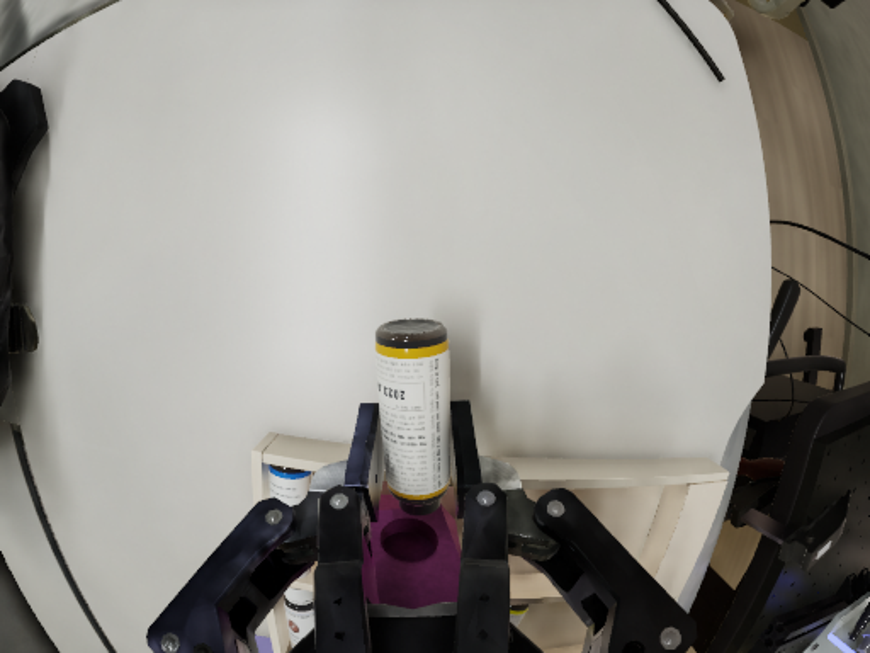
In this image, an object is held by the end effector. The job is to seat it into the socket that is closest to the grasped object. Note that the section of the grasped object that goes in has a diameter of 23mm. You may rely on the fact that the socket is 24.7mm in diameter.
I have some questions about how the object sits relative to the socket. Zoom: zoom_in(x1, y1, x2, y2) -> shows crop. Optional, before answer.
zoom_in(240, 243, 650, 653)
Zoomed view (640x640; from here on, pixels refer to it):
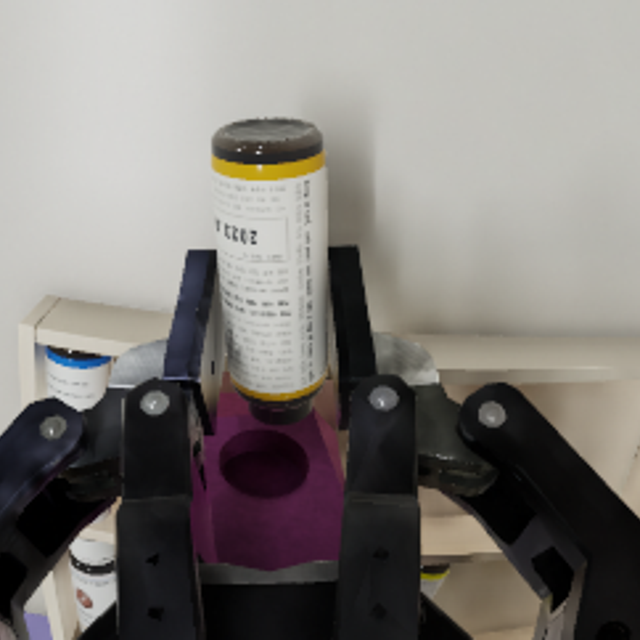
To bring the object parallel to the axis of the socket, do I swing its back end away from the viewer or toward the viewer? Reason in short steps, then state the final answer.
If it were straight, the object would be seen about 43° from end-on
It's seen about 50° from end-on
Its back end leans 50 - 43 = 7° away from the viewer, so its leading end points toward the viewer
So: Toward
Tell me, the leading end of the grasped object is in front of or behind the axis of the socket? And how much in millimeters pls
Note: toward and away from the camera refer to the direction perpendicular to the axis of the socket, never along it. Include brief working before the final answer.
Leading end at (280, 404), socket at (263, 462)
Gap along the axis ≈ 24.2 mm
Pushed straight in, it lands at (271, 462)
Its miss has a component of 0.9 px away from the viewer
Scale that way ≈ 2.79 px/mm
Offset = 0.9 / 2.79 = 0.3 mm
So: 0.3 mm behind
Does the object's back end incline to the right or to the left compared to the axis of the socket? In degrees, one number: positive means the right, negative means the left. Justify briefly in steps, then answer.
Leading end at (280, 404)
50 mm back along its center line: (270, 220)
If it were straight, that would be at (304, 234)
The difference has a component of 35.6 px to the left
At about 4.84 px/mm, that's 35.6 / 4.84 = 7.4 mm
Its back end leans asin(7.4 / 50) = 9° that way, so its leading end points to the right
So: -9
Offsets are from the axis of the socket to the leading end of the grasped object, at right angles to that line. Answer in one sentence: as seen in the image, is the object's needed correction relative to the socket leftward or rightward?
Its needed correction is leftward.
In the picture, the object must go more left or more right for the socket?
More left
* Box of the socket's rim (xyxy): [218, 429, 309, 498]
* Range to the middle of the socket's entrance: 17.5 cm
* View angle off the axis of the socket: 38°
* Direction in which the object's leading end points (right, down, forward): [0.02, 0.97, 0.25]
